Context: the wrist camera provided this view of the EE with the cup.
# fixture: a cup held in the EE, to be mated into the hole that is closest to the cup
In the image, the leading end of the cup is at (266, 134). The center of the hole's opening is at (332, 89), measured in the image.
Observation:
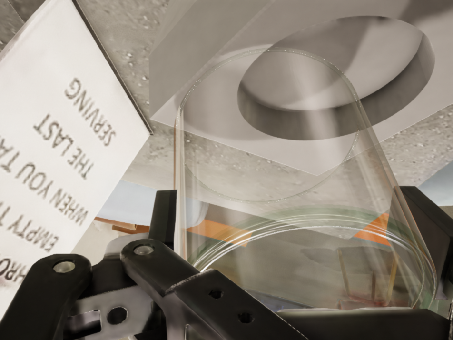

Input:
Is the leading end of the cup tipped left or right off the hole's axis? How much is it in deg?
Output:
Left, 4 degrees

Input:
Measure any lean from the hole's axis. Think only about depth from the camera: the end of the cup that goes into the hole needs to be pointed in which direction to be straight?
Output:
Toward the camera

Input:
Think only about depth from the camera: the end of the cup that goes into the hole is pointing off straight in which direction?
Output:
Away from the camera

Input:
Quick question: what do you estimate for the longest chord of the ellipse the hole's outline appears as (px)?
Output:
203 px

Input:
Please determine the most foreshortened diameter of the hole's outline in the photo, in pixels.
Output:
115 px

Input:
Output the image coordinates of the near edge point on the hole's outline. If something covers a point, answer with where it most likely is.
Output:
(327, 20)

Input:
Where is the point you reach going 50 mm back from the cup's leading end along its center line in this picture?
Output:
(283, 214)

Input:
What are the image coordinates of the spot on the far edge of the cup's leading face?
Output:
(285, 198)

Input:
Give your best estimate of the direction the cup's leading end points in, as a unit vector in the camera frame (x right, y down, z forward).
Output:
[-0.03, -0.65, 0.76]

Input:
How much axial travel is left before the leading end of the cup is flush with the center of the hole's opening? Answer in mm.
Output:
17.2 mm

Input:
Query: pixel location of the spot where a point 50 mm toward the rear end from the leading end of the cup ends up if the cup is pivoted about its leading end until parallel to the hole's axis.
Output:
(282, 242)
